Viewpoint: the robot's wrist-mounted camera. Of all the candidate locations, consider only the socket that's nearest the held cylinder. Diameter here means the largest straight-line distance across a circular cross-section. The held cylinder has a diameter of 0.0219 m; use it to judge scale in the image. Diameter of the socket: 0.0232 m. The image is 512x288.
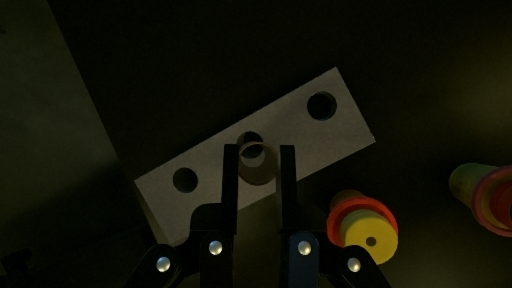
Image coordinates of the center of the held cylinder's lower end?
[252, 155]
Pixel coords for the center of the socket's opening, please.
[249, 145]
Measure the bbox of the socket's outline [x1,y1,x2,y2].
[236, 131, 263, 158]
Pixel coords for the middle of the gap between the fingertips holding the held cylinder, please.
[258, 152]
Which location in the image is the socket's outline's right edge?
[263, 145]
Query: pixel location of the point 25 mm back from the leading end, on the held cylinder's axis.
[253, 156]
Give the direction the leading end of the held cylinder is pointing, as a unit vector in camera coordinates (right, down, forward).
[-0.04, -0.01, 1.00]
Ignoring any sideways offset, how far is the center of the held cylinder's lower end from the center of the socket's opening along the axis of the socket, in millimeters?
Unclear from nearly end-on: probably 7 to 32 mm. A look from the side would help.
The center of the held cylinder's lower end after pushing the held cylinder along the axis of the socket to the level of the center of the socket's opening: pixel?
[254, 152]
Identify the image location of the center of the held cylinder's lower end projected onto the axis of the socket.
[247, 146]
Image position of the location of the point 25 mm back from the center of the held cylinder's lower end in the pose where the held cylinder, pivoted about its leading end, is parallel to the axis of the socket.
[247, 160]
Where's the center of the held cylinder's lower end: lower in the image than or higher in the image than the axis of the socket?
lower
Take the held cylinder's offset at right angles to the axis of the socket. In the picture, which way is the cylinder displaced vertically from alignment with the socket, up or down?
Down
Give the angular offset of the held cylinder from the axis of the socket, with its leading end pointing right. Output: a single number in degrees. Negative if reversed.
-10
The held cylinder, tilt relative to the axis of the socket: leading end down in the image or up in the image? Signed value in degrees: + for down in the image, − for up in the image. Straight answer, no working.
+6
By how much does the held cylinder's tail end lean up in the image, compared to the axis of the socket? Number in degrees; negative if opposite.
+6
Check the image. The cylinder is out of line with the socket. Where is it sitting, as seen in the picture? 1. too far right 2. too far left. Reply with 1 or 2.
1
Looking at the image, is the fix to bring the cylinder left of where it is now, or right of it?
The fix is to bring it left.
